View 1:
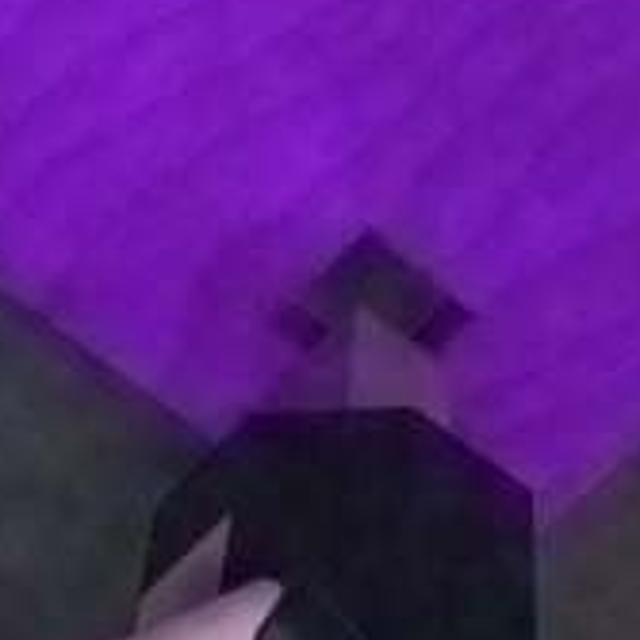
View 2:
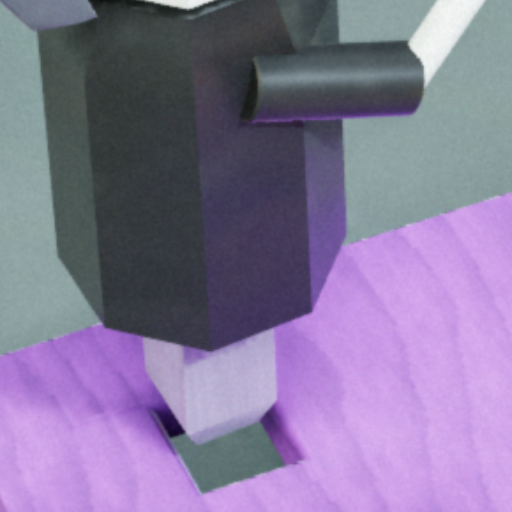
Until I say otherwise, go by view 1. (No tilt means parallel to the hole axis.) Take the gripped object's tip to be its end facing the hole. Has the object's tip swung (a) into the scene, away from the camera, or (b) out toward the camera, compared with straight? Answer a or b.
b
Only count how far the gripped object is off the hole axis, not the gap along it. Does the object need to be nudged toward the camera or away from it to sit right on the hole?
Toward it
